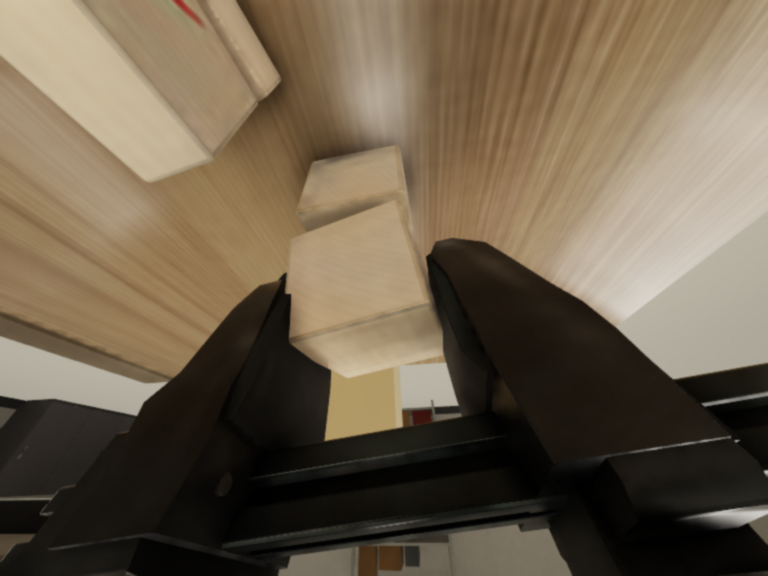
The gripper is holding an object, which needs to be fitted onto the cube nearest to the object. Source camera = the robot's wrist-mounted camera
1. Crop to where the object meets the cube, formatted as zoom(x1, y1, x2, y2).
zoom(210, 200, 510, 500)
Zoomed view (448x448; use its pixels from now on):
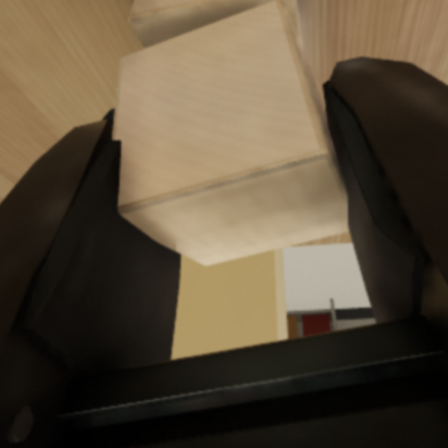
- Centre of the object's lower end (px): [232, 82]
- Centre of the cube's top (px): [228, 64]
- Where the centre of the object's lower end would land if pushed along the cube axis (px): [233, 64]
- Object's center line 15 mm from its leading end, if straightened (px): [229, 143]
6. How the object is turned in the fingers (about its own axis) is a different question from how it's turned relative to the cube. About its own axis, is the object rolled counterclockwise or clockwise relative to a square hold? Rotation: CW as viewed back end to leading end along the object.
Counterclockwise
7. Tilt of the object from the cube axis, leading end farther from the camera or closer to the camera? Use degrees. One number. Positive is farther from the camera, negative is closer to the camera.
-1
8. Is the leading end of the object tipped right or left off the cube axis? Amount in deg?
6° left
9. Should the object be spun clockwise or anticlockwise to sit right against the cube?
clockwise
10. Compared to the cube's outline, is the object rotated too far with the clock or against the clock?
against
